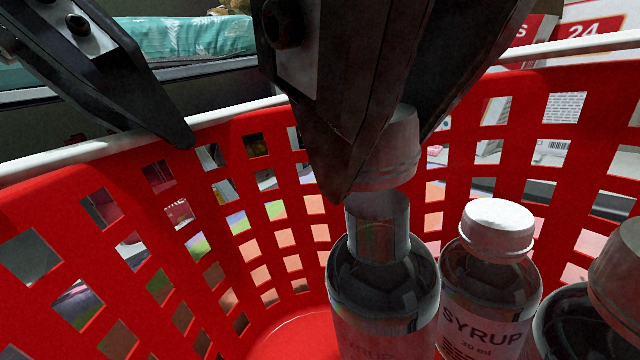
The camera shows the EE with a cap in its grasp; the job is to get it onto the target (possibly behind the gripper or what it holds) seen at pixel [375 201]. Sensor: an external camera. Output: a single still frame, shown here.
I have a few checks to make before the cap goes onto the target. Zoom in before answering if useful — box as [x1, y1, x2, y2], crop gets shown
[310, 120, 450, 260]
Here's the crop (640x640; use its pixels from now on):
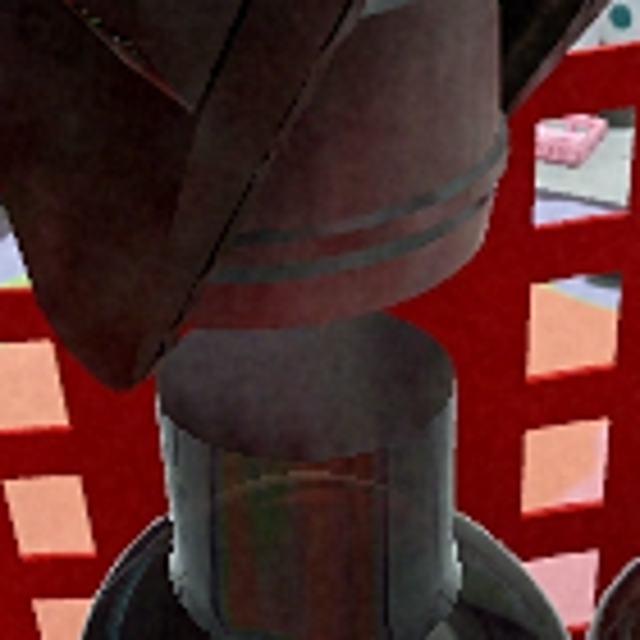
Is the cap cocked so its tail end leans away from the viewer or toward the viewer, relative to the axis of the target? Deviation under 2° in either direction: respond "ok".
ok
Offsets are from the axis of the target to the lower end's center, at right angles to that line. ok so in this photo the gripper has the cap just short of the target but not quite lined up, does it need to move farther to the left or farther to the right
farther to the right
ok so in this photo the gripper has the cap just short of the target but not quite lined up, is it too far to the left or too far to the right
too far to the left
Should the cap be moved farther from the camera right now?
Yes
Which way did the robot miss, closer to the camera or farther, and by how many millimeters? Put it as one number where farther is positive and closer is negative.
-1.3 mm
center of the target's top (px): (299, 370)
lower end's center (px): (261, 224)
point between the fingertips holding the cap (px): (259, 255)
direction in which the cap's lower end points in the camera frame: [0.16, 0.88, 0.45]
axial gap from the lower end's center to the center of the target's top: 0.0122 m
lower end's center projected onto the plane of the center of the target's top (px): (271, 382)
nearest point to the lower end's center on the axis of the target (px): (291, 214)
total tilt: 1°
